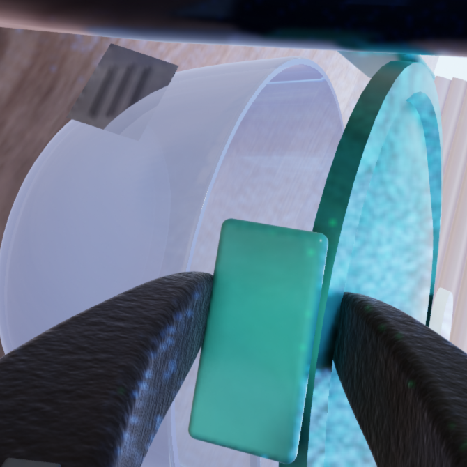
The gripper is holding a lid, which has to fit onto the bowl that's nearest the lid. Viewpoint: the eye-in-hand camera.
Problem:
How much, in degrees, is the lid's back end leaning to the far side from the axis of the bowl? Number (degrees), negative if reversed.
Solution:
-1
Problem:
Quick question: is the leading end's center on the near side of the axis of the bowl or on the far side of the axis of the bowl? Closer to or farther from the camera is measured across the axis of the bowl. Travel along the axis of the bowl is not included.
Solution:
Near side
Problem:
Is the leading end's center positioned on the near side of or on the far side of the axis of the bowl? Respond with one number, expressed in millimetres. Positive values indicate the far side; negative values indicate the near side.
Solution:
-6.5
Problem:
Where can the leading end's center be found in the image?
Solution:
(313, 299)
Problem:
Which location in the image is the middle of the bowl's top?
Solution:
(282, 282)
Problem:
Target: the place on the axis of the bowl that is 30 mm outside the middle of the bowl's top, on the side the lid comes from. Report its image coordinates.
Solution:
(377, 300)
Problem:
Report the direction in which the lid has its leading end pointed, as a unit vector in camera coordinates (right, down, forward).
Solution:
[-0.94, -0.11, 0.32]
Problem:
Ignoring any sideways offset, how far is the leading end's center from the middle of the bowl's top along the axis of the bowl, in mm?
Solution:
12.5 mm
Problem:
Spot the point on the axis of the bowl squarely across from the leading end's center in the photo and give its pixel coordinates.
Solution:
(321, 290)
